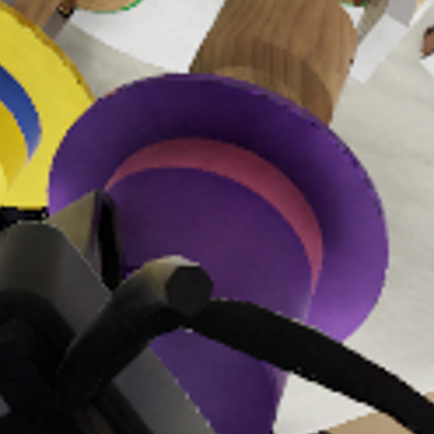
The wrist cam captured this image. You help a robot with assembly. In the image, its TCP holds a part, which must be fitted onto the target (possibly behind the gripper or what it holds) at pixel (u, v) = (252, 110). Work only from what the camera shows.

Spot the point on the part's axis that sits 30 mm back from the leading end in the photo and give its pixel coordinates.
x=171, y=318
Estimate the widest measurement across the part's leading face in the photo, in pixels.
351 px
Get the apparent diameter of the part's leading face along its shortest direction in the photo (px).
271 px
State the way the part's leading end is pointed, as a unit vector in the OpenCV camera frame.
[0.27, -0.46, 0.85]
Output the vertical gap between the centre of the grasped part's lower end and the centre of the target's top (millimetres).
39.0 mm
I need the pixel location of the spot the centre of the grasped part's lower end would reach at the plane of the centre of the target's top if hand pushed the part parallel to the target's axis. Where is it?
x=268, y=107
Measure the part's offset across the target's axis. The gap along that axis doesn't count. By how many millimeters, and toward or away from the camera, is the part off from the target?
3.5 mm toward the camera.
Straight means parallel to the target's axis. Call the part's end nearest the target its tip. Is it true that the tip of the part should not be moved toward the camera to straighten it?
No
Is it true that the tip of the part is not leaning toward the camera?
Yes
